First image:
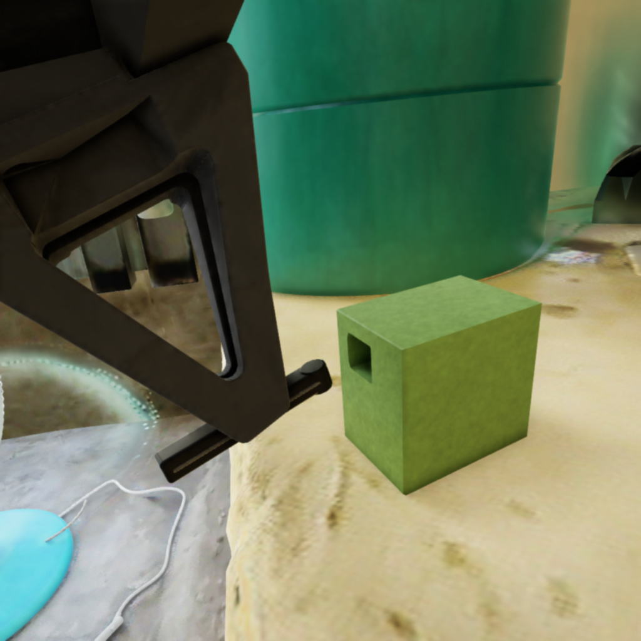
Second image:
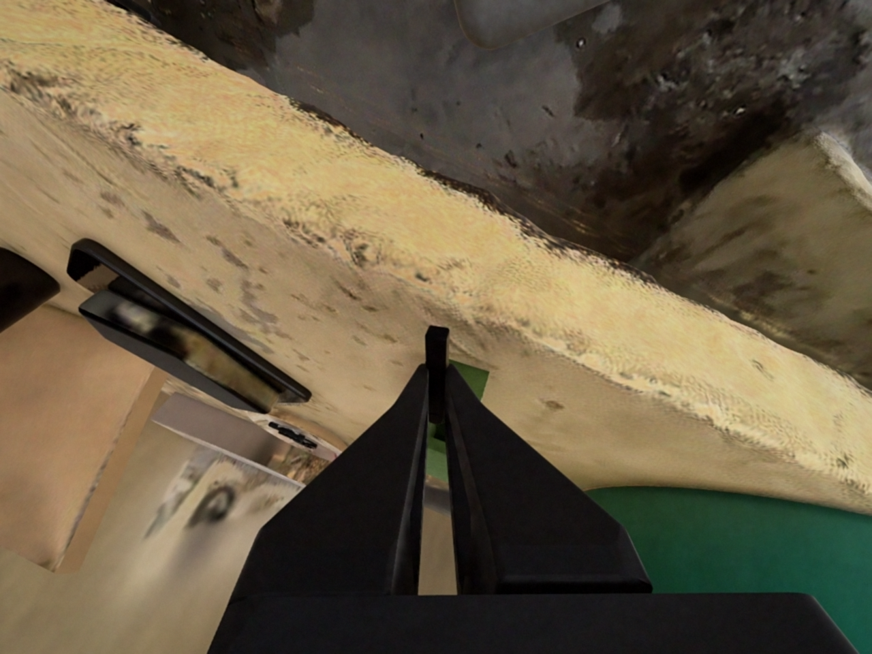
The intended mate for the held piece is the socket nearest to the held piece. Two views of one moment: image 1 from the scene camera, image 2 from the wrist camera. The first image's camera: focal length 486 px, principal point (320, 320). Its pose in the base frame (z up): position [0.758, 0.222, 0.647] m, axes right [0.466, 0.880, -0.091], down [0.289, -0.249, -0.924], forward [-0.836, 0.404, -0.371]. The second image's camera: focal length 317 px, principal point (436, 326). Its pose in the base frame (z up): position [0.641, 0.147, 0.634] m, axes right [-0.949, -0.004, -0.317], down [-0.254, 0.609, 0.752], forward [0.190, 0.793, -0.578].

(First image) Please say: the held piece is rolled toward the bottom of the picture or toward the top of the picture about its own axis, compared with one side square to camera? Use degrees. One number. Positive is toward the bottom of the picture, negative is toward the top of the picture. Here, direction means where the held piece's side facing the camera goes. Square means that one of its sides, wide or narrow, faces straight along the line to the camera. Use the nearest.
31

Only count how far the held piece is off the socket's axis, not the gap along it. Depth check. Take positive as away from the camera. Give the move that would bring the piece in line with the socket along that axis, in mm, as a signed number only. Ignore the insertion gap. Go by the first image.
+3

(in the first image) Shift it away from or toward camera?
Away

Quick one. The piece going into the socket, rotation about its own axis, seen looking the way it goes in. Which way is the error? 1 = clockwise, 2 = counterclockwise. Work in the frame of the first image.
2

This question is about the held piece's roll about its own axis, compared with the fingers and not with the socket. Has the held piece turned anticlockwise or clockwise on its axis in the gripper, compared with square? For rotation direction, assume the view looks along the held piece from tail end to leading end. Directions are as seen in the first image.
Clockwise

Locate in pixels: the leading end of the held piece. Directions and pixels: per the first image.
(326, 369)

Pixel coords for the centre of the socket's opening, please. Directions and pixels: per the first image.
(359, 357)

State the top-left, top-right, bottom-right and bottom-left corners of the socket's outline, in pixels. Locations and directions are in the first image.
(346, 331), (370, 346), (372, 384), (348, 366)

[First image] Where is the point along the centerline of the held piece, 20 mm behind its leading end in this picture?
(261, 408)

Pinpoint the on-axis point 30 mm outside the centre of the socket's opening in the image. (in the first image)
(259, 390)

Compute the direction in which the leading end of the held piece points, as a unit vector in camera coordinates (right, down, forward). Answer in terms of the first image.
[0.81, -0.45, 0.38]

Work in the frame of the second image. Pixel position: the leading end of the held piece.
(437, 417)

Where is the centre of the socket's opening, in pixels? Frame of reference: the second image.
(444, 427)

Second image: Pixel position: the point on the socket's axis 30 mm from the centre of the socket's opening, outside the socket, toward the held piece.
(446, 397)

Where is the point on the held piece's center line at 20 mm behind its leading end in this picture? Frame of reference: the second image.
(437, 386)

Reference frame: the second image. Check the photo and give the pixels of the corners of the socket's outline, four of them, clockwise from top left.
(435, 411), (461, 420), (453, 445), (426, 435)

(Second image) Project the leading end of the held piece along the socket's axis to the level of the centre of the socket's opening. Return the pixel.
(437, 428)

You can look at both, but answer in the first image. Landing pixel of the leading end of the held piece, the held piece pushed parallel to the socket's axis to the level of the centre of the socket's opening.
(364, 357)
